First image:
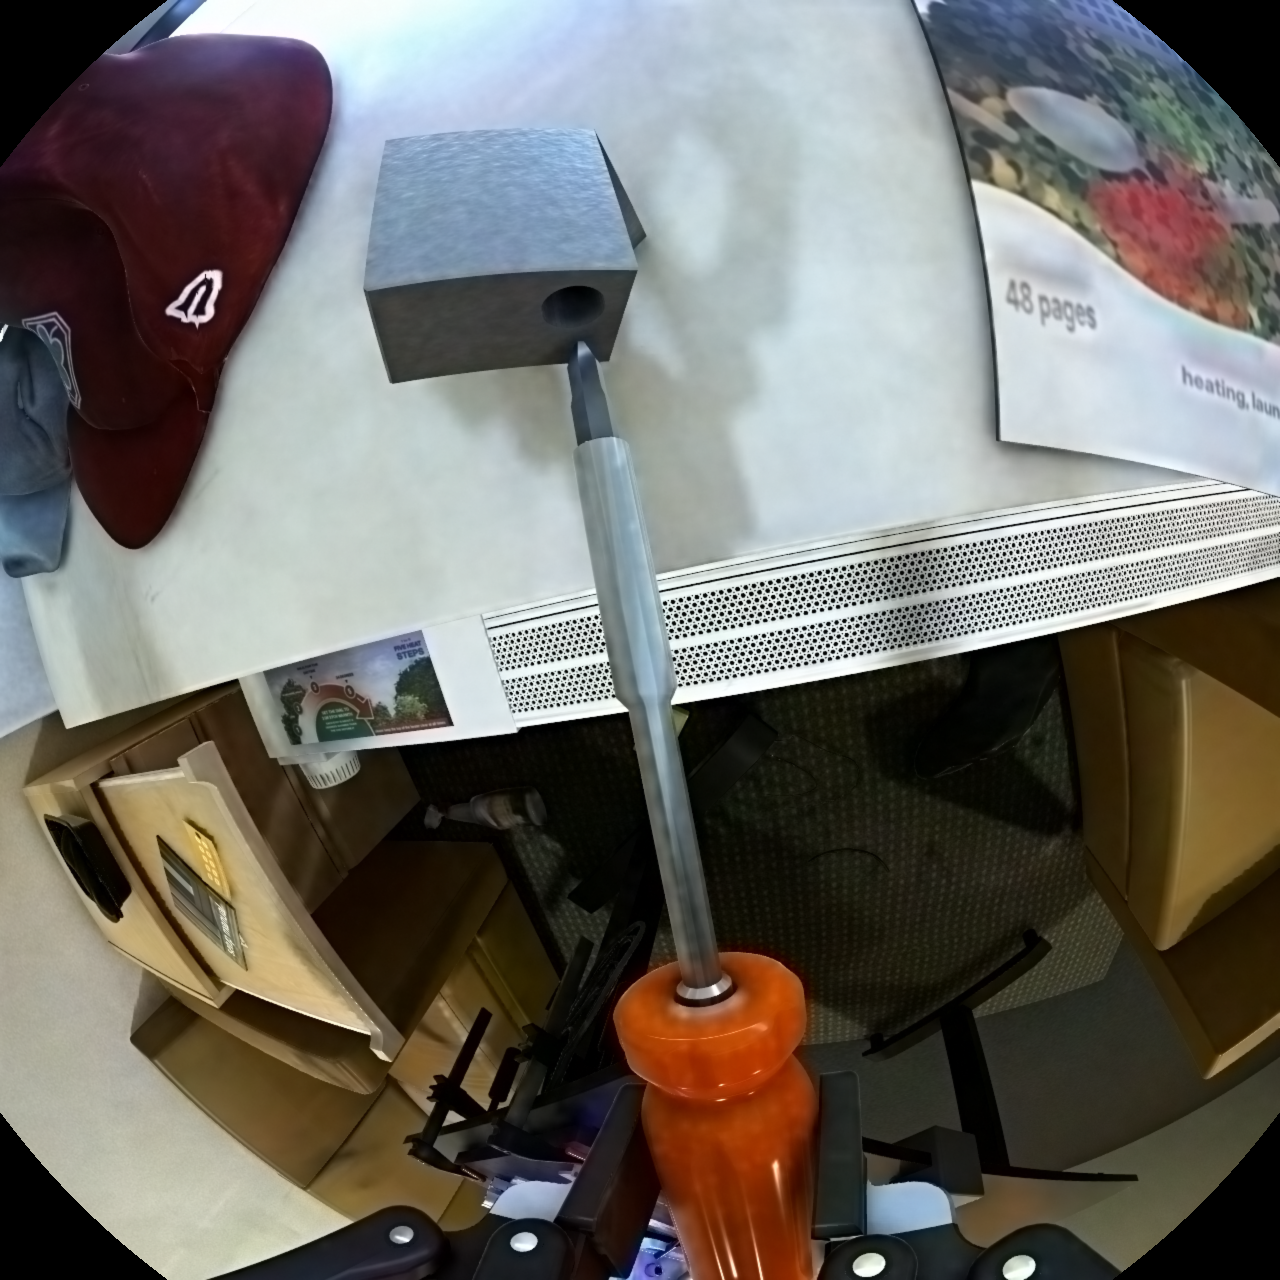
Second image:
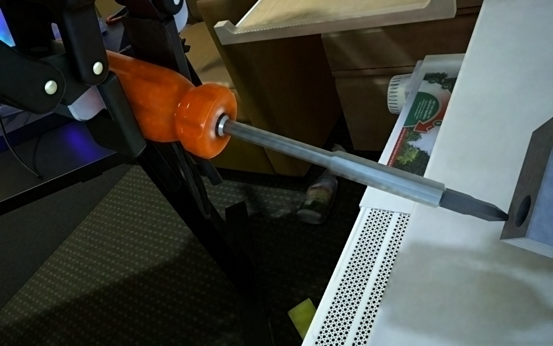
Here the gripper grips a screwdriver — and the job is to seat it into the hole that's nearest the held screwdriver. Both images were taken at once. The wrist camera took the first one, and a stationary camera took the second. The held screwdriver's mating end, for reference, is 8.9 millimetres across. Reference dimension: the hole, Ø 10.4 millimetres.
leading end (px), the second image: (507, 218)
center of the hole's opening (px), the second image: (523, 211)
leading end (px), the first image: (580, 344)

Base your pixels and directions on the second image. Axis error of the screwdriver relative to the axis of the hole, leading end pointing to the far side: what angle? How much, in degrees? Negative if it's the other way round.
0

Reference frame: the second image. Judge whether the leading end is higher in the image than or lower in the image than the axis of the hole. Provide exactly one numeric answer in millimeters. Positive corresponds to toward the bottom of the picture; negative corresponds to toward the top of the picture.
4

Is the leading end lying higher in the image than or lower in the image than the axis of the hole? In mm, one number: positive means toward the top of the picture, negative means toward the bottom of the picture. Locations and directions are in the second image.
-4

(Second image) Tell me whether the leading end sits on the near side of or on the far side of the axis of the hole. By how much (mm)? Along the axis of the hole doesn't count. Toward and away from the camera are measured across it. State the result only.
8 mm to the far side

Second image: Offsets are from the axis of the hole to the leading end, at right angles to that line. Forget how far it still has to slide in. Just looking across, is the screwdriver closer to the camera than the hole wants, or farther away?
farther away
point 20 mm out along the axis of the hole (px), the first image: (593, 408)
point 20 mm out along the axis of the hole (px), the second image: (455, 190)
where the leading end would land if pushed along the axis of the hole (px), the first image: (578, 338)
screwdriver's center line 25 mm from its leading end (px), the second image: (430, 192)

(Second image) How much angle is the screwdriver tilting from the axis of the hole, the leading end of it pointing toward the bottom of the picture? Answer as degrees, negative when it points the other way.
0
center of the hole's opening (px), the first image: (573, 307)
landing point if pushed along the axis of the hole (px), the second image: (512, 219)
